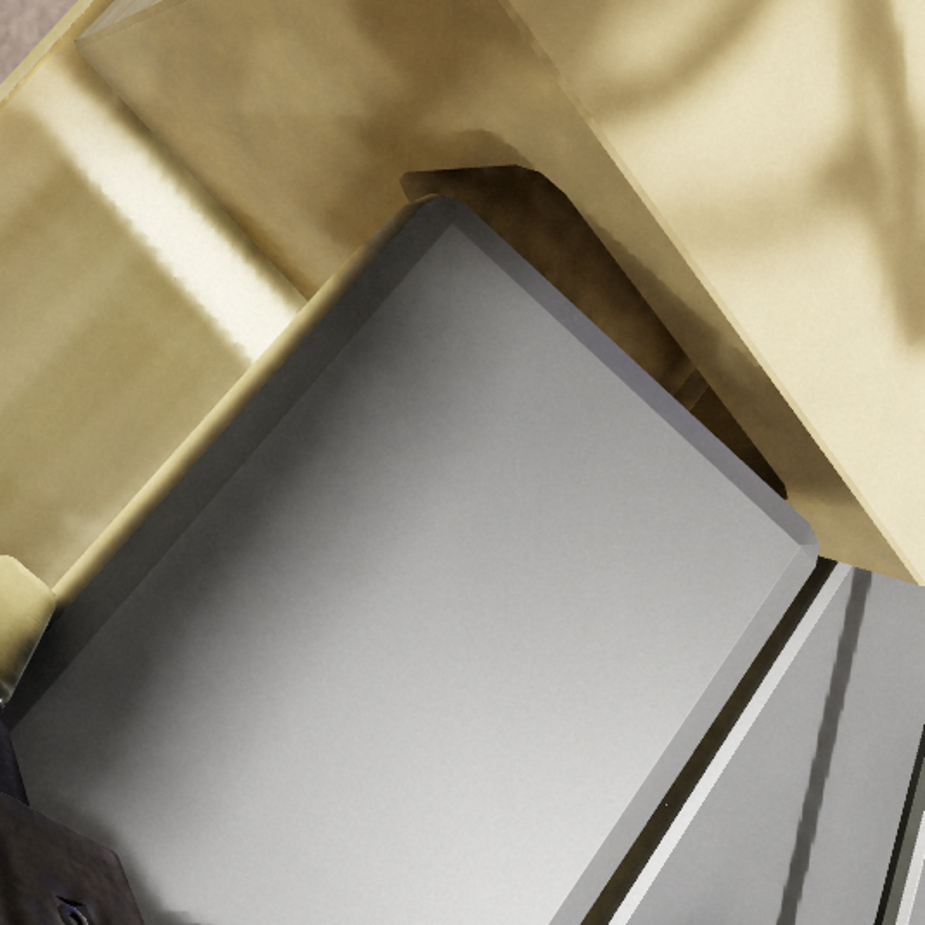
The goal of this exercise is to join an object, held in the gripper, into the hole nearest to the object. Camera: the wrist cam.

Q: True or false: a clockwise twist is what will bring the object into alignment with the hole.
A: True

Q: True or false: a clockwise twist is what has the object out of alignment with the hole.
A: False

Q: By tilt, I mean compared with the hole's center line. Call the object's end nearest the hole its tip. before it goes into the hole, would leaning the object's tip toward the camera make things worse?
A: no

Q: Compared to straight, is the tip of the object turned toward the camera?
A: No

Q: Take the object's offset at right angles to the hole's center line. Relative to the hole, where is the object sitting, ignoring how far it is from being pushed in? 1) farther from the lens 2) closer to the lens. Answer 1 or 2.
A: 2

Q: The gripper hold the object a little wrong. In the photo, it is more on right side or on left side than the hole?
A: Right side
